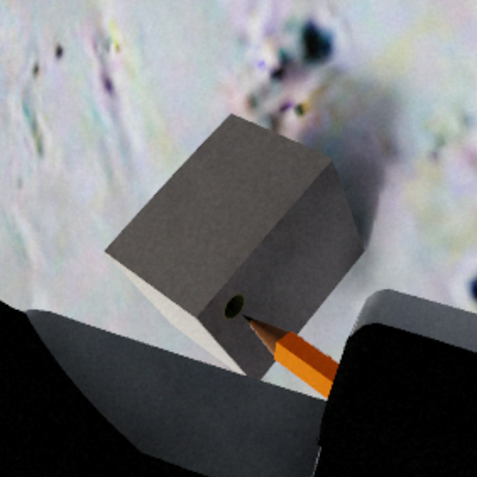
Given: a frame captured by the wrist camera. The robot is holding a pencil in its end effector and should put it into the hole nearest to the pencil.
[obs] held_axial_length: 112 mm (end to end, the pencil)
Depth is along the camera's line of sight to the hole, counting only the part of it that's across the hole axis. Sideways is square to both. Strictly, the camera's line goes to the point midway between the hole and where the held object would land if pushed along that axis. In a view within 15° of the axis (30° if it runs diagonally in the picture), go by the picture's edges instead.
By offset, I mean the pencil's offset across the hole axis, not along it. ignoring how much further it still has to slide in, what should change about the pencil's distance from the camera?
make it closer
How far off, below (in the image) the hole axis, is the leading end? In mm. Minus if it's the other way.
+0.6
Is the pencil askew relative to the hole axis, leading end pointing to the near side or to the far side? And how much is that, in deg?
far side, 14°
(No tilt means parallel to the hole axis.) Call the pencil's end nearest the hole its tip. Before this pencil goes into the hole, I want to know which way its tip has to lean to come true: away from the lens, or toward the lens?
Toward the lens
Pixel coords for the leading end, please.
(242, 315)
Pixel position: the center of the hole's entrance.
(234, 306)
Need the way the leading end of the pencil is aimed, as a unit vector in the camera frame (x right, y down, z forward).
[-0.60, -0.40, 0.69]
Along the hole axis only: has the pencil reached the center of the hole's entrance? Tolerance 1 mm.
yes
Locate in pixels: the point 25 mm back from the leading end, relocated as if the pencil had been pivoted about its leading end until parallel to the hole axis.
(327, 372)
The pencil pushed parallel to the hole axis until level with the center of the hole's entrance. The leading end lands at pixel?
(242, 315)
